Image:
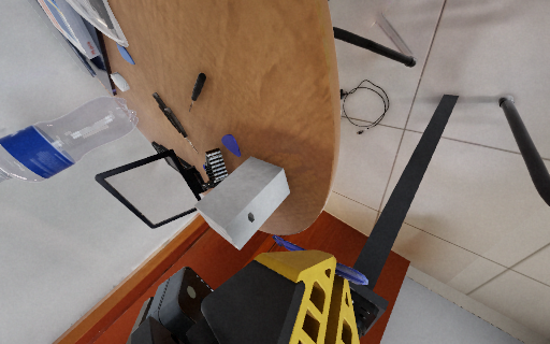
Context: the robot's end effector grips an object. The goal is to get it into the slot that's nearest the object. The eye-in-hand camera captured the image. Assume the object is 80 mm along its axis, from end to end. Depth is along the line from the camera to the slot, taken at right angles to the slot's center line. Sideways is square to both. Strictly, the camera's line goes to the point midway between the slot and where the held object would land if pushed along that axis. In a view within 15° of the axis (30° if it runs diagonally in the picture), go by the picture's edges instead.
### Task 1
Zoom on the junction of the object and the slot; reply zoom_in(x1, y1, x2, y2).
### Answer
zoom_in(210, 180, 320, 290)
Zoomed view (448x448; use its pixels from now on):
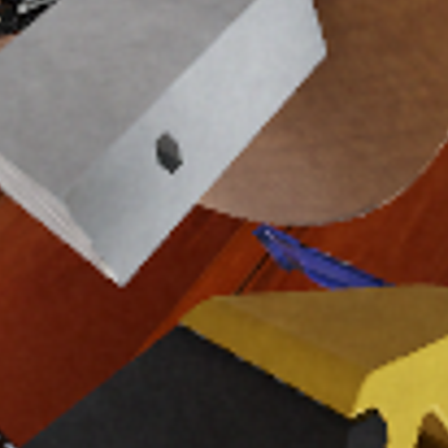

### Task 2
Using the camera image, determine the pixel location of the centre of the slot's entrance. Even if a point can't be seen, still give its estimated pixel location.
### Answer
[168, 153]

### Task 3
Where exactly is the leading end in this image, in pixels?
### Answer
[272, 246]

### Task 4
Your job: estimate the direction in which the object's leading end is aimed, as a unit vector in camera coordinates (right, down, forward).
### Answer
[-0.52, 0.03, 0.85]

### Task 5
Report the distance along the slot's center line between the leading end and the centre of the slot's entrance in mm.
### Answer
33.9 mm

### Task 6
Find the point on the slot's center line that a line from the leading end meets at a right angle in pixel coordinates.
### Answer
[283, 226]

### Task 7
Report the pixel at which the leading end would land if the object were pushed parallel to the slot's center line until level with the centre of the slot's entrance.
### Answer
[158, 171]

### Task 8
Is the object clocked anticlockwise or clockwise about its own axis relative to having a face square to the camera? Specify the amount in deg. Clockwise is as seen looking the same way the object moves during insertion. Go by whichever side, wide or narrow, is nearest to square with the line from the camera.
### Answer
Can't tell exactly from this view: probably between 37° clockwise and 3° clockwise. I'd look again from closer, or from another side.

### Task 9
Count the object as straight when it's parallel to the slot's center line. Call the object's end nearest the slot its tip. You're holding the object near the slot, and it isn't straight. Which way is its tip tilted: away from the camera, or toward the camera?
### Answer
away

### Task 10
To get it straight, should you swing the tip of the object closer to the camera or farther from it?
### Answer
closer

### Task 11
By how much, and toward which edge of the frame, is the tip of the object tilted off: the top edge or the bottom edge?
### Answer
5° toward the bottom edge
